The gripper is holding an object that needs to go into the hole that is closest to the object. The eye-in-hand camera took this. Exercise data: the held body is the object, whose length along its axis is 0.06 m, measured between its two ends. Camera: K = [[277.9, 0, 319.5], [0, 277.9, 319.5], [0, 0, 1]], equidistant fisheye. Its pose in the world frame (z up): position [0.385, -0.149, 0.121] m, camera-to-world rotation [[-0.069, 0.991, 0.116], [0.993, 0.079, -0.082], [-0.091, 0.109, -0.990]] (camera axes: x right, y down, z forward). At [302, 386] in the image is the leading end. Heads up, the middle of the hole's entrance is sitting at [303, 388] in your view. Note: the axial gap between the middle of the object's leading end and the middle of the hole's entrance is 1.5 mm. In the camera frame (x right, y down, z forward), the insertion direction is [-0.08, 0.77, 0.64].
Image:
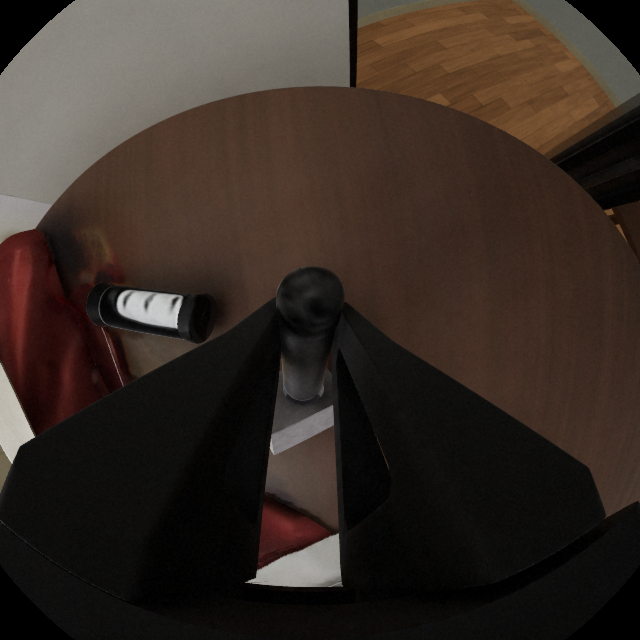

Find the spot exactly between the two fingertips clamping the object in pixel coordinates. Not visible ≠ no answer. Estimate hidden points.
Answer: [308, 316]

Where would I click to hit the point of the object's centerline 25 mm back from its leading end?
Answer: [304, 356]

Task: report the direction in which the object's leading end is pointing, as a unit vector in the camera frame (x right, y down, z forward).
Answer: [-0.08, 0.61, 0.79]

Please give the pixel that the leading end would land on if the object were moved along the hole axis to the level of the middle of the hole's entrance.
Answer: [302, 388]

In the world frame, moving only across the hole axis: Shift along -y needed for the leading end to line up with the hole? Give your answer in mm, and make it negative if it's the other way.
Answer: -1

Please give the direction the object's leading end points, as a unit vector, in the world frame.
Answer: [0.70, -0.10, -0.71]

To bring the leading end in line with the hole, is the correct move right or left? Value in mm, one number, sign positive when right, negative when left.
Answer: 1

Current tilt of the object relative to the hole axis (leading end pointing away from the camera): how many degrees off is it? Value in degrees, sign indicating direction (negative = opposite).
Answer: 13

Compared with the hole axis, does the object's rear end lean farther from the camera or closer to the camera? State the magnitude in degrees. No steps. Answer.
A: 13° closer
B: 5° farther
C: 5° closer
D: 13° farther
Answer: A

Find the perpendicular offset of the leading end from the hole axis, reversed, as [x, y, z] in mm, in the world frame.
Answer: [0.0, 0.5, -0.1]
